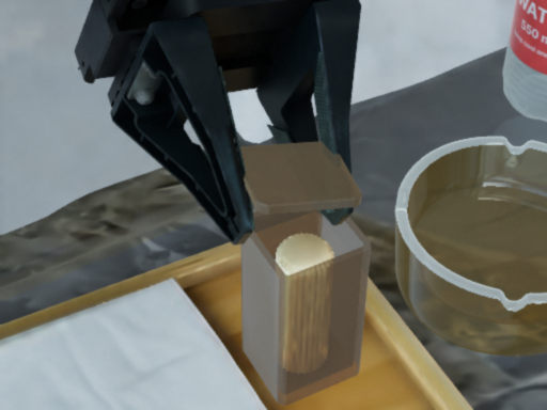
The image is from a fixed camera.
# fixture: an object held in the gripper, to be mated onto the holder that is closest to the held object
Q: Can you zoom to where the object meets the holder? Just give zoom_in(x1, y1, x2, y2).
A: zoom_in(160, 100, 400, 340)
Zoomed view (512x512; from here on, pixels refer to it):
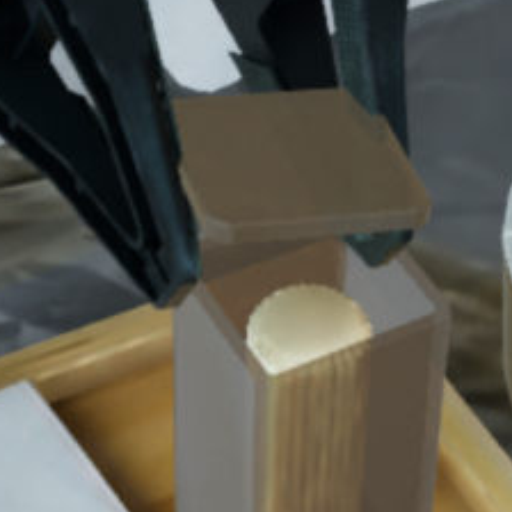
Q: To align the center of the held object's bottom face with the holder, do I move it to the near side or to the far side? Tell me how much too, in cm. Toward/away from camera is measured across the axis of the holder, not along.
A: 0.2 cm to the far side
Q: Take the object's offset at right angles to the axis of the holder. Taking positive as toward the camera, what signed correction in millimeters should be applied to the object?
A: -2 mm
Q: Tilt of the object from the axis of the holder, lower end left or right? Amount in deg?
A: 5.1° left
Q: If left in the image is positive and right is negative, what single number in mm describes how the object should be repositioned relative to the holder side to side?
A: -4 mm
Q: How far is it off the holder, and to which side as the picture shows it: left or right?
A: 4 mm to the left
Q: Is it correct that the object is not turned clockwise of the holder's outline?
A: No
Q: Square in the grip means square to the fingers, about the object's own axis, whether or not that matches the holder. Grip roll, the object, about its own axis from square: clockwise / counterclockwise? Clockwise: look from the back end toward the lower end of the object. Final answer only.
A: Clockwise
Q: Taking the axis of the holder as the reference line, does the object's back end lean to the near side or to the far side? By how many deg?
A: 8.7° to the far side
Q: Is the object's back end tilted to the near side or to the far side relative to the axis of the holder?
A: Far side
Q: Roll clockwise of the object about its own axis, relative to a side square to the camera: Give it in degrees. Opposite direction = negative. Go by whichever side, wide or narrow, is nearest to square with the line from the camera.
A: -21.2
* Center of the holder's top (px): x=309, y=283
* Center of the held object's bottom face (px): x=290, y=170
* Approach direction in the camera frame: [-0.01, 0.72, 0.69]
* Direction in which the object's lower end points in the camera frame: [-0.10, 0.81, 0.57]
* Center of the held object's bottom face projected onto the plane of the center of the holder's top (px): x=287, y=290
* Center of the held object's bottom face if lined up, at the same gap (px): x=314, y=164
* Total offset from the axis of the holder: 0.4 cm
